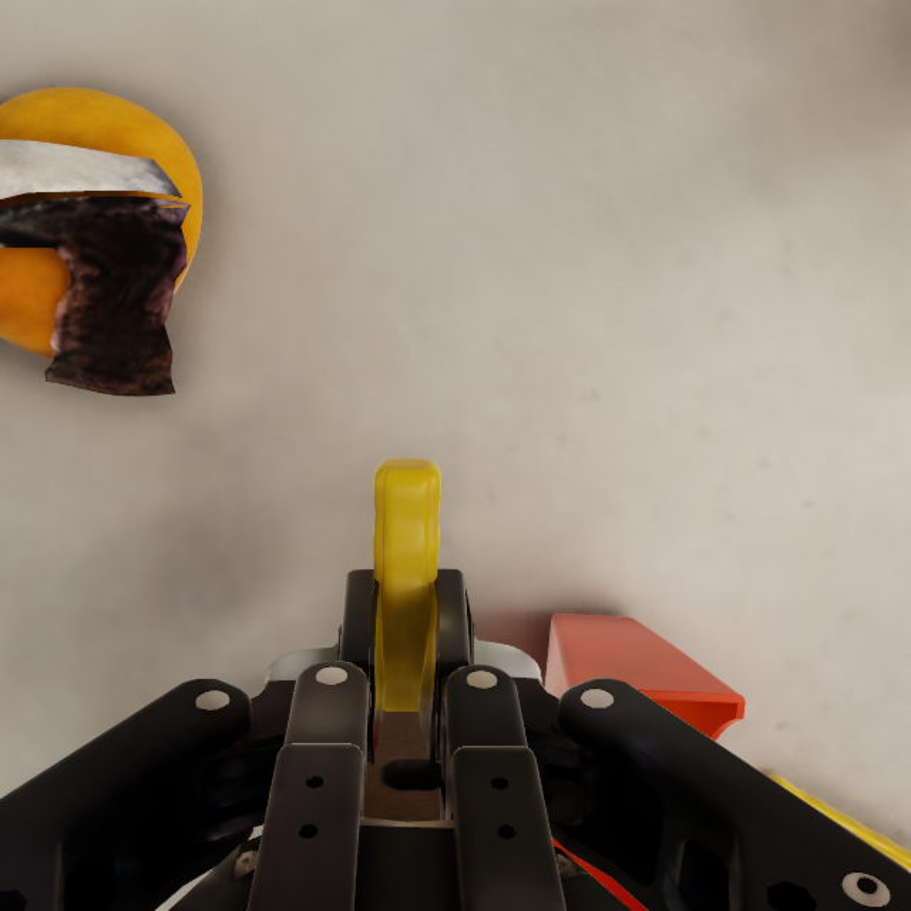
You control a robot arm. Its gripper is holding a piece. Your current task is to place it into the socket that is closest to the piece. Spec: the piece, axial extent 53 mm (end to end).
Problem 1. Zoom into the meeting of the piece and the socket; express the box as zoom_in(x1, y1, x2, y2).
zoom_in(150, 390, 590, 830)
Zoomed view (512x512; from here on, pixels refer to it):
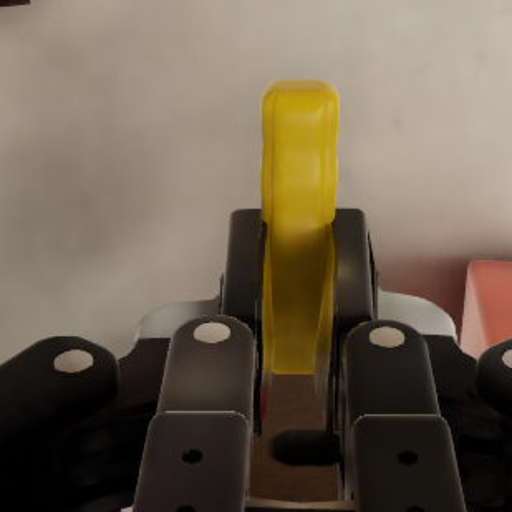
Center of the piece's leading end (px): (294, 363)
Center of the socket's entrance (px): (309, 447)
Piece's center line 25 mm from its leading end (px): (297, 236)
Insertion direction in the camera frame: [-0.04, 0.98, 0.17]
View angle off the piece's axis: 60°
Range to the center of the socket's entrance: 22.1 cm
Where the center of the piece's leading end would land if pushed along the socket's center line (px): (292, 446)

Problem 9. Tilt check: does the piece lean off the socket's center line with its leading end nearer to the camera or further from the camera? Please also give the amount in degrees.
6° further

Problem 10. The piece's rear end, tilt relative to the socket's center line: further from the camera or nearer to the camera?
Nearer
